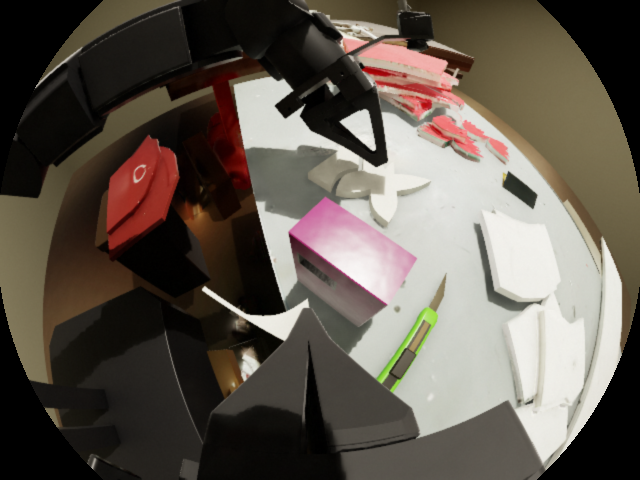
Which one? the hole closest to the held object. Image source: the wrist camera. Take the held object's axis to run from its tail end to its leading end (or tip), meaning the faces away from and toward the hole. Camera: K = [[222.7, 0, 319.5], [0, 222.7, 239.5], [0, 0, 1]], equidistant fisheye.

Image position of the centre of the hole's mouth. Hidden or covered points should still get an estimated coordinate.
(316, 271)
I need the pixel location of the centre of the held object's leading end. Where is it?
(307, 300)
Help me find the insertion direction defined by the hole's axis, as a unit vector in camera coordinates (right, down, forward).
[0.63, -0.66, 0.40]
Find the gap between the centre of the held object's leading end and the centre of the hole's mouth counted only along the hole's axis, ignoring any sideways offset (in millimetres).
15
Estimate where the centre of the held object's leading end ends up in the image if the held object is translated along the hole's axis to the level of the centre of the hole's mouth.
(325, 280)
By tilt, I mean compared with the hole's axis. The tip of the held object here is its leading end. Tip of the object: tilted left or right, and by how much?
Left by 13°
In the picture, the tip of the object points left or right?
left
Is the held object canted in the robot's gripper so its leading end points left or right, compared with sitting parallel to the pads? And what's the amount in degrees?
Hard to tell from this view: probably between 16° right and 46° right. I'd look again from closer, or from another side.
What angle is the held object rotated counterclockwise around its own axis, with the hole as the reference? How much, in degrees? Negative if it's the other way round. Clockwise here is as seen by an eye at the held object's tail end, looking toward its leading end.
-3
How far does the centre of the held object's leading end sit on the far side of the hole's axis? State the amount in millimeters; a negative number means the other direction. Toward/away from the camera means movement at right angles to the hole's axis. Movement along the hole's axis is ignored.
1
